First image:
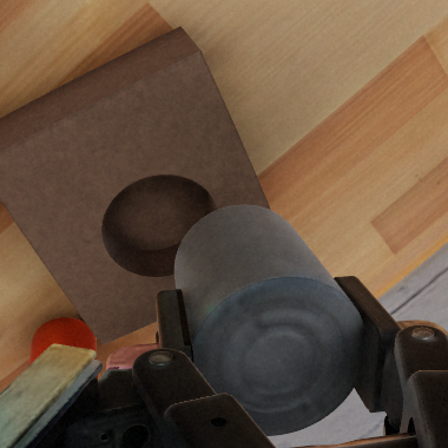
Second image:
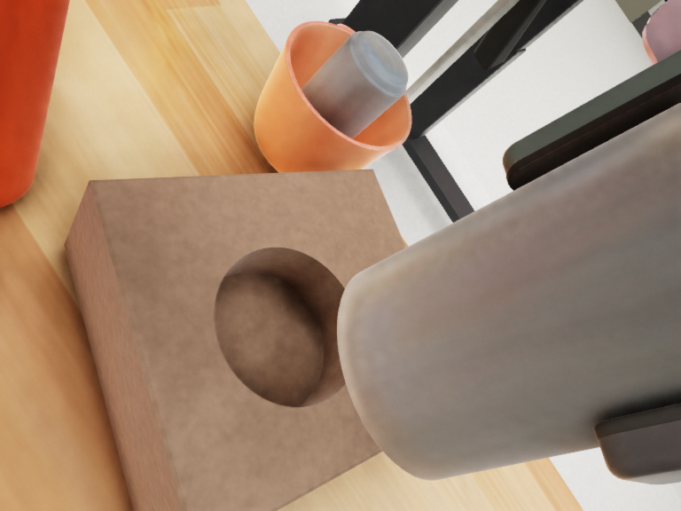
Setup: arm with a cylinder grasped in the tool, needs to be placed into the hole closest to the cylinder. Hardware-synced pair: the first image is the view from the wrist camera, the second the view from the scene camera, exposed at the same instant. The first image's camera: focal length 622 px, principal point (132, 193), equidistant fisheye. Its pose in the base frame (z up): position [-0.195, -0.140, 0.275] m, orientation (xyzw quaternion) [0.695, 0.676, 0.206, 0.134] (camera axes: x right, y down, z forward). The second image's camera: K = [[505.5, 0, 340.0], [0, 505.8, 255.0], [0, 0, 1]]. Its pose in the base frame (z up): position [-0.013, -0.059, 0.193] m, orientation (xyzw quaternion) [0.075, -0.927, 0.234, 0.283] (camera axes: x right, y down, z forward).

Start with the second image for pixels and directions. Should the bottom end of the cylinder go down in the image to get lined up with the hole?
No
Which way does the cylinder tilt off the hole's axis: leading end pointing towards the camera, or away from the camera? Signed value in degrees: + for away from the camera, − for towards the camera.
-15
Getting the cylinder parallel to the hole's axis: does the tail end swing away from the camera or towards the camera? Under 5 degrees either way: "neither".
Towards
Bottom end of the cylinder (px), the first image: (240, 268)
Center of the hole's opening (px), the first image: (161, 228)
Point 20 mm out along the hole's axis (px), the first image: (169, 257)
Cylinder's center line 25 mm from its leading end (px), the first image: (253, 299)
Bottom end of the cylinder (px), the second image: (407, 366)
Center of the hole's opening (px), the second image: (292, 322)
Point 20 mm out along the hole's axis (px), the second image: (333, 298)
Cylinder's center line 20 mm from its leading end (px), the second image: (495, 334)
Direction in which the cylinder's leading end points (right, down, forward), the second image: [-0.74, 0.41, 0.54]
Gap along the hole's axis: 38 mm
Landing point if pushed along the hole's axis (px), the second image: (310, 400)
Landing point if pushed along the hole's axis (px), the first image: (214, 210)
